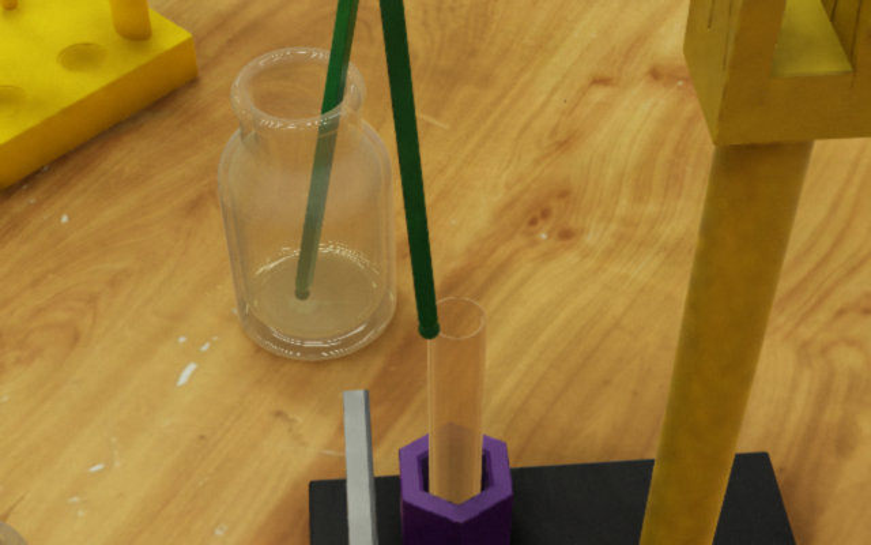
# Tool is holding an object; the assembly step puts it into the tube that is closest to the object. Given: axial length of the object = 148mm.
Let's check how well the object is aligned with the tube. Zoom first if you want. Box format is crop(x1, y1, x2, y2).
crop(290, 210, 550, 470)
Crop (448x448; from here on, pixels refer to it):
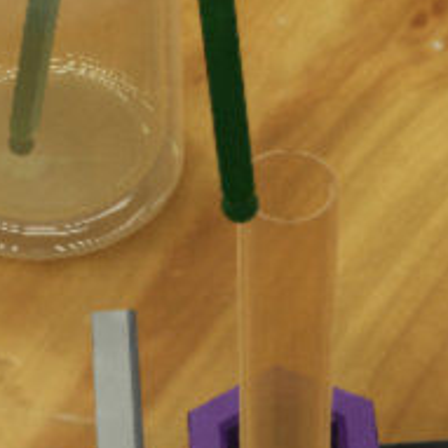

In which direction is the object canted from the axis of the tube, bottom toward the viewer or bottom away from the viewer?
Toward

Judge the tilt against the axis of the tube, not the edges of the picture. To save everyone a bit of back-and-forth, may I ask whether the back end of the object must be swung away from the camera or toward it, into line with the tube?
Toward

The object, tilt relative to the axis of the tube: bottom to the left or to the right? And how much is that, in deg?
5 deg right

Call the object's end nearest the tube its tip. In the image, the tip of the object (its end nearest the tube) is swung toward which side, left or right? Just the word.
right

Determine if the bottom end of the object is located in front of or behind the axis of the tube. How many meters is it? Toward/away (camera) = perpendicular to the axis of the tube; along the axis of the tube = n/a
0.0071 m in front

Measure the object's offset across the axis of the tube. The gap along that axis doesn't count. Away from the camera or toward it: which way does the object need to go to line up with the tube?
away
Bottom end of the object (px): [241, 218]
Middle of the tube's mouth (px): [288, 185]
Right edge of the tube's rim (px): [332, 186]
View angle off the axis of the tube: 42 deg
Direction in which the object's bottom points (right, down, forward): [0.08, 0.76, 0.65]
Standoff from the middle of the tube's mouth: 0.0021 m
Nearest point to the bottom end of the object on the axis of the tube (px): [288, 174]
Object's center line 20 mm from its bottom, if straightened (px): [241, 100]
